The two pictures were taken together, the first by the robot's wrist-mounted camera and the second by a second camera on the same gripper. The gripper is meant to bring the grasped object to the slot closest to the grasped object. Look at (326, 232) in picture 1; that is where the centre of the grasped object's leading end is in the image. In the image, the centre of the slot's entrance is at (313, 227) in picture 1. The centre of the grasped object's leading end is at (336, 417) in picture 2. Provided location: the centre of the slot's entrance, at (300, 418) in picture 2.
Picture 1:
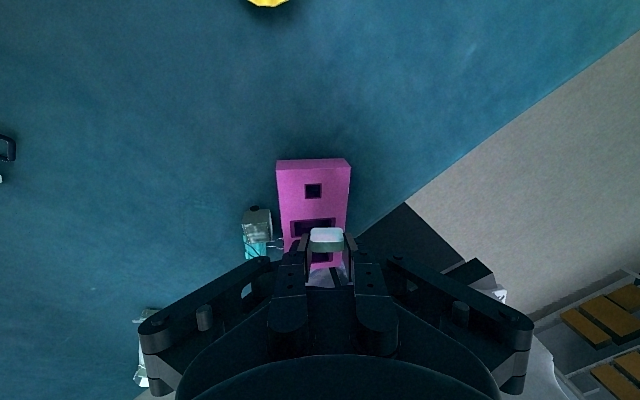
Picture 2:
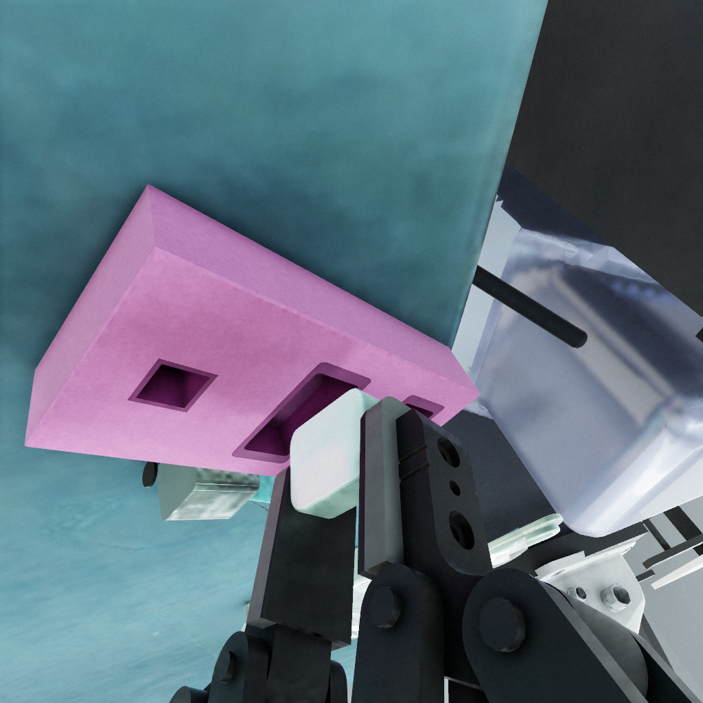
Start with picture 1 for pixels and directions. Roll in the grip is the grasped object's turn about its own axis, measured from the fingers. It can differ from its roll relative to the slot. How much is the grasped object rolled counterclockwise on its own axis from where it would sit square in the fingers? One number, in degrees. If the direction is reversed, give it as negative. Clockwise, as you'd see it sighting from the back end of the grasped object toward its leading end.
0
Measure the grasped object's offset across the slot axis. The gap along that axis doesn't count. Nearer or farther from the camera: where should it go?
nearer
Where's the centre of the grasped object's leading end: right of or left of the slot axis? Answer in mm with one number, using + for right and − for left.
+10
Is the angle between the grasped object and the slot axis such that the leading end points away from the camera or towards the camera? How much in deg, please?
13 degrees away
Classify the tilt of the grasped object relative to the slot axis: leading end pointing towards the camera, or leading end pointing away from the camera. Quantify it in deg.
13 degrees away
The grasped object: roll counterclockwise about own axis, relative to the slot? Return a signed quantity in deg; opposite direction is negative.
+2
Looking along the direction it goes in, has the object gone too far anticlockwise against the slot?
Yes
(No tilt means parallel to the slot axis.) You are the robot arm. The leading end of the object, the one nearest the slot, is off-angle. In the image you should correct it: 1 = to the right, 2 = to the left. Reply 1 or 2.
2
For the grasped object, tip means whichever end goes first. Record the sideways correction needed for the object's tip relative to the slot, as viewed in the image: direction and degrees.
Left, 8°
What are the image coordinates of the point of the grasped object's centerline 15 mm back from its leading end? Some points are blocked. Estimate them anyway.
(326, 242)
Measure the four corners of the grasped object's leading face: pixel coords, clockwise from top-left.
(311, 227), (341, 227), (341, 237), (311, 237)
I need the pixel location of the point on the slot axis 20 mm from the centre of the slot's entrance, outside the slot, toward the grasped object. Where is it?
(316, 243)
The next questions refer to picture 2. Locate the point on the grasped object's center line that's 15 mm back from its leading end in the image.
(340, 472)
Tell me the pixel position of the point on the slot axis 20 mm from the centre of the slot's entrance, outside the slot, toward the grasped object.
(322, 483)
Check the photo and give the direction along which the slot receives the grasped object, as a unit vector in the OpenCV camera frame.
[-0.34, -0.70, 0.63]
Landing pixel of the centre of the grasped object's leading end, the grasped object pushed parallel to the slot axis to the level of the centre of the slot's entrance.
(326, 393)
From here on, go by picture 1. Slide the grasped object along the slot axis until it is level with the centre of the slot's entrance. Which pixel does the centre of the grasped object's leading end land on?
(325, 227)
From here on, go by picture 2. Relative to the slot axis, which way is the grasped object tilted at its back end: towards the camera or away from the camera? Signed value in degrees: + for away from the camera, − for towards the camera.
-2
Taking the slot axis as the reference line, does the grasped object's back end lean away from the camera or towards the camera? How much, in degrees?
2 degrees towards
